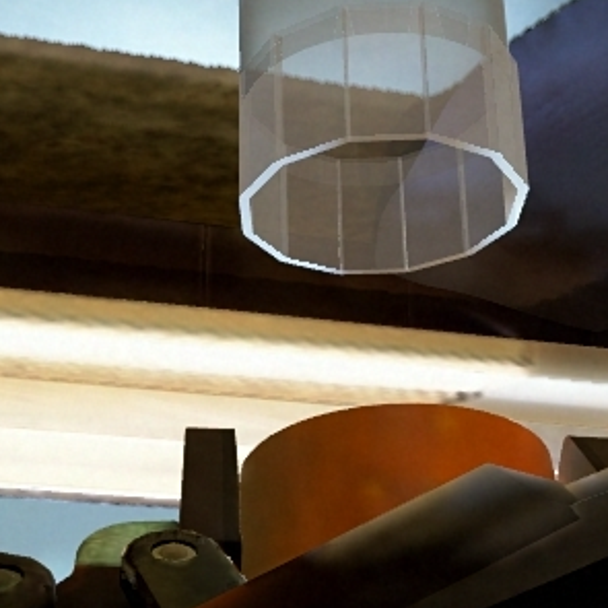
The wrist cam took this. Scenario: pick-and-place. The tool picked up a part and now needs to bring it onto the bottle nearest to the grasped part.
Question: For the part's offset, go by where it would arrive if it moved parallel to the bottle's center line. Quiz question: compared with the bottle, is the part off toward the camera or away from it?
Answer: Away from it
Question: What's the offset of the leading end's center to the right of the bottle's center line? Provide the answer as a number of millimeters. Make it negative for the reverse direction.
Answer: +0.2
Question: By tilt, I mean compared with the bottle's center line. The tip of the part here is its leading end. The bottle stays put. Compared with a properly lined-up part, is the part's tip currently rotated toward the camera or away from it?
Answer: The tip is rotated 8° away from the camera.
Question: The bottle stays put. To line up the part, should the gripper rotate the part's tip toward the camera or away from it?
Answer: Rotate the tip 8° toward the camera.
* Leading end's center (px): [393, 473]
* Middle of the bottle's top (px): [379, 212]
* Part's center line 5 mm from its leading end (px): [395, 505]
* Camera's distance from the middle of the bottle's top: 16.8 cm
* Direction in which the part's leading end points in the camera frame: [0.02, -0.89, 0.46]
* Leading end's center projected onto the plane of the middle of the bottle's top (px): [383, 264]
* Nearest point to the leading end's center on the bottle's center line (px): [389, 439]
